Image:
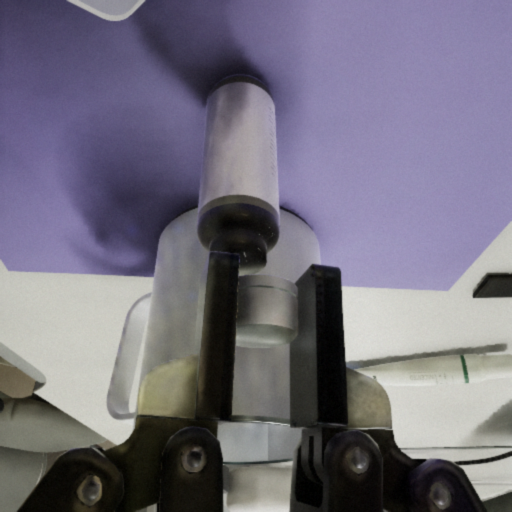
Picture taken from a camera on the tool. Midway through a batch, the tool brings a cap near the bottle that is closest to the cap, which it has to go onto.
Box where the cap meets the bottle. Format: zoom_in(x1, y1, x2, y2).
zoom_in(160, 190, 340, 370)
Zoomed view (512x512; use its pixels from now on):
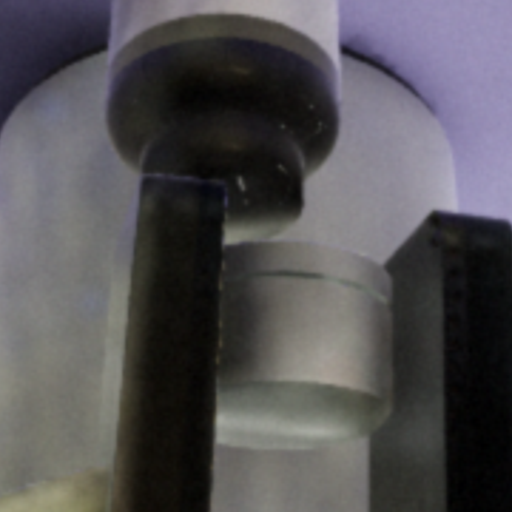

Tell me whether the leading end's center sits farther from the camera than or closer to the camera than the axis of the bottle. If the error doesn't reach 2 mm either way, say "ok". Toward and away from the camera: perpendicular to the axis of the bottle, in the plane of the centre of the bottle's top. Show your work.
Leading end at [280, 284], bottle at [221, 204]
Gap along the axis ≈ 7.1 mm
Pushed straight on, it lands at [280, 222]
Its miss has a component of 17.8 px farther from the camera
Scale that way ≈ 5.45 px/mm
Offset = 17.8 / 5.45 = 3.3 mm
Answer: farther

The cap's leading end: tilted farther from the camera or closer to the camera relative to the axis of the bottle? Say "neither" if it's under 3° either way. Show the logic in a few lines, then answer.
If it were straight, the cap would be seen about 61° from end-on
It's seen about 67° from end-on
Its rear end leans 67 - 61 = 6° farther from the camera, so its leading end points closer to the camera
Answer: closer

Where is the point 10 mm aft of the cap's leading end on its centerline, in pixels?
[280, 383]

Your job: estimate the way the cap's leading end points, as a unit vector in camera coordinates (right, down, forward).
[0.01, -0.89, 0.46]

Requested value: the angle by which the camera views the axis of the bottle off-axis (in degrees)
57
